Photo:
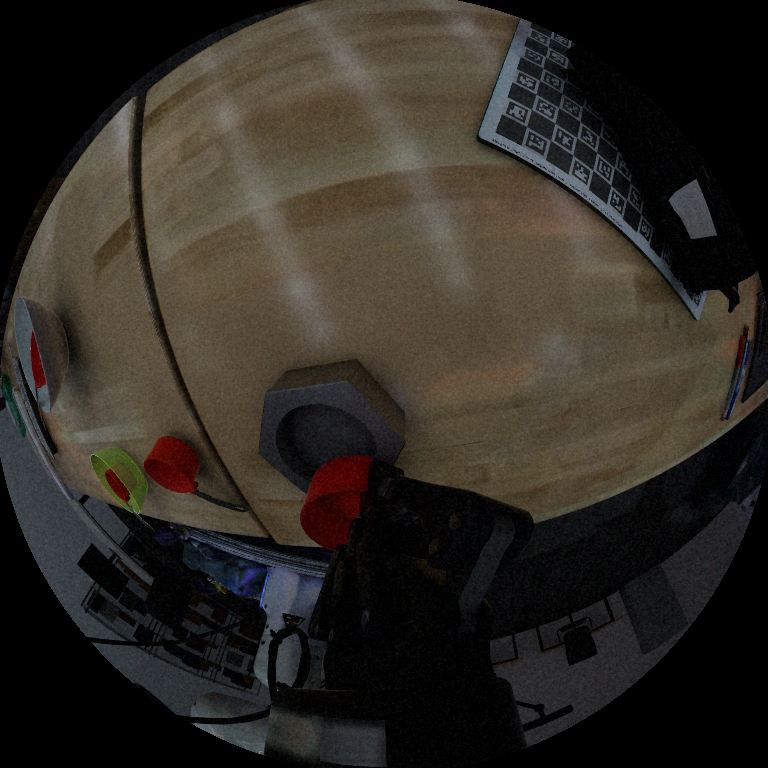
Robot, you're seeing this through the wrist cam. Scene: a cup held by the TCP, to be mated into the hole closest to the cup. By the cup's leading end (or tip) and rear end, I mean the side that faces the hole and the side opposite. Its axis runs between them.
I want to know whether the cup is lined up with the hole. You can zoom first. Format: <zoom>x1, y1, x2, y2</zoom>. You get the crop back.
<zoom>210, 370, 450, 610</zoom>
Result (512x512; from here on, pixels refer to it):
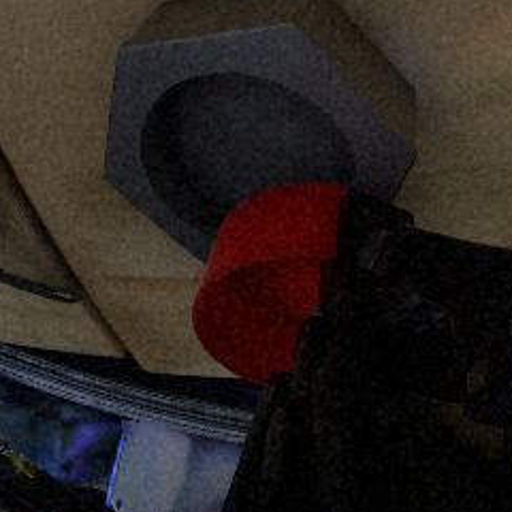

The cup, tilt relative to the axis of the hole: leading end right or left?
left

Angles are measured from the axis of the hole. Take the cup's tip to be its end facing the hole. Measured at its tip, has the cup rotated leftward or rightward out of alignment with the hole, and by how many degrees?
Leftward, 4°

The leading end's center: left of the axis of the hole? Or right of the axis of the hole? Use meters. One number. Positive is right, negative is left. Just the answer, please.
+0.031

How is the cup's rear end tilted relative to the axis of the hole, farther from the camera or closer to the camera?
closer

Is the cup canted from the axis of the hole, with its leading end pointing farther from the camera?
yes

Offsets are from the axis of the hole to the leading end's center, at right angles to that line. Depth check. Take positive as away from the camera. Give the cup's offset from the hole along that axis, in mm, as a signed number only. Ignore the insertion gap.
+26

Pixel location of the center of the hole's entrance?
x=244, y=171

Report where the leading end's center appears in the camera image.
x=318, y=257

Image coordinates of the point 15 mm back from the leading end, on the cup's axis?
x=316, y=289

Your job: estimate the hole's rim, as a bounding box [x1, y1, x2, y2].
[140, 73, 357, 250]

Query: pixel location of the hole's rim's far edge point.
x=230, y=244

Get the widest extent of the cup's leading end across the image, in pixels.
201

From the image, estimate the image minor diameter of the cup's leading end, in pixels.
137

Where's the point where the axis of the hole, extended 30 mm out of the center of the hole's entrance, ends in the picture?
x=220, y=236

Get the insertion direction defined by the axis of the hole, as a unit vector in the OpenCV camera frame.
[0.06, -0.41, 0.91]

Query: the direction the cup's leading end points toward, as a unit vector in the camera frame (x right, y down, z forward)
[-0.02, -0.39, 0.92]

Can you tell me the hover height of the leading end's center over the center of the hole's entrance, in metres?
0.004

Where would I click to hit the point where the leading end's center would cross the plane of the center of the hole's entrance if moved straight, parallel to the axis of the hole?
x=320, y=248
